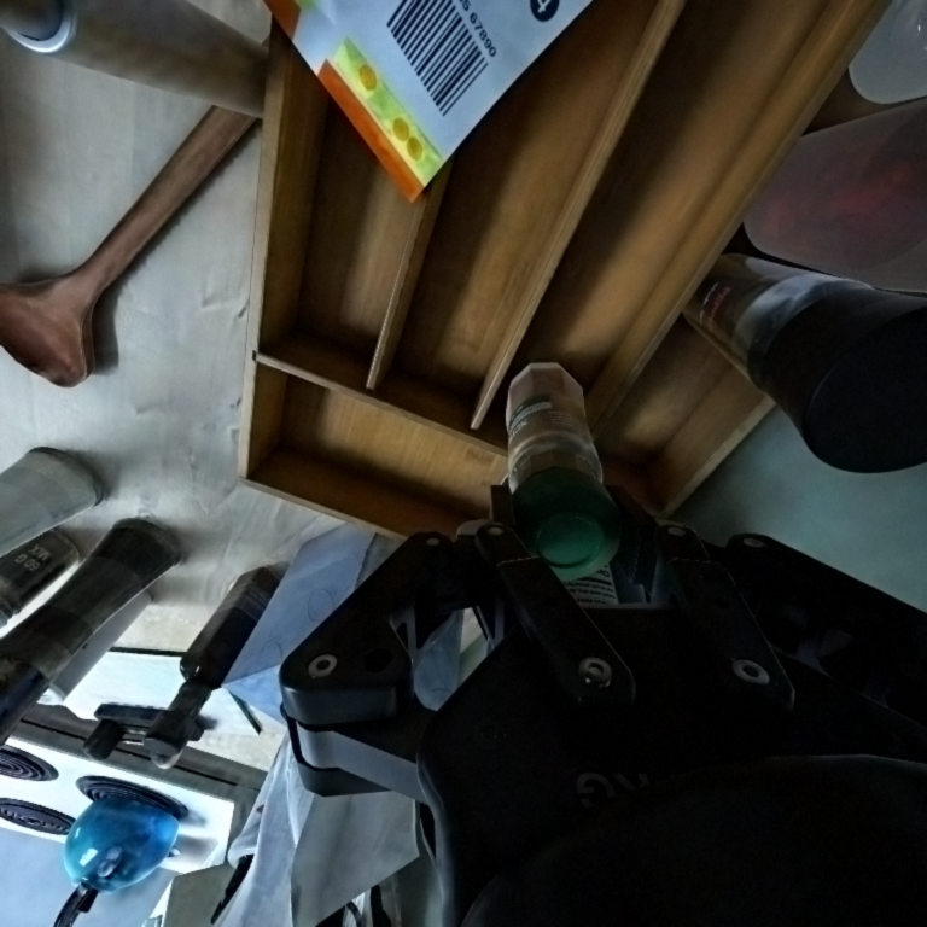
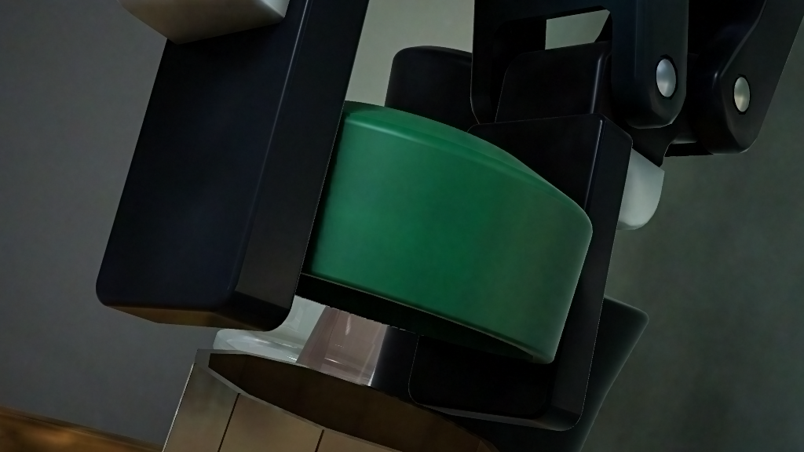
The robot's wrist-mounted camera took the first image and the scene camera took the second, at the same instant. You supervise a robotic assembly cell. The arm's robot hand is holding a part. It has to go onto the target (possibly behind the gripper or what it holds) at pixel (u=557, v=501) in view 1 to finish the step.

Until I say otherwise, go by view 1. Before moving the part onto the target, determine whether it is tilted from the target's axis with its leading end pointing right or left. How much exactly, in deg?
left, 6°
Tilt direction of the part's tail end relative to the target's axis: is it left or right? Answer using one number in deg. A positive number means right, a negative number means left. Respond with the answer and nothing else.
6
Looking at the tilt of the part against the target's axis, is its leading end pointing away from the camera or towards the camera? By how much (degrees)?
away, 6°
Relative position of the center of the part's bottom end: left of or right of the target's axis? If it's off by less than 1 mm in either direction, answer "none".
none
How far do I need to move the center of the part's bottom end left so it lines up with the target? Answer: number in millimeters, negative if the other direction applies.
0
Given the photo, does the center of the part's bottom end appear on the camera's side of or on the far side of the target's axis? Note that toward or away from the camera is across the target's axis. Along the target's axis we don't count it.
camera's side
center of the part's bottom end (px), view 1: (557, 514)
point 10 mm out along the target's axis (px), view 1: (559, 517)
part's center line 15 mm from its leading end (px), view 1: (565, 537)
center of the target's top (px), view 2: (351, 405)
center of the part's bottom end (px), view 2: (367, 308)
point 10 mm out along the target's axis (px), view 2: (382, 315)
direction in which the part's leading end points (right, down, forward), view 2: [-0.30, 0.94, -0.15]
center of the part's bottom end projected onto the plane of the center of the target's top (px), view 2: (335, 398)
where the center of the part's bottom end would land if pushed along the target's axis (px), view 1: (555, 497)
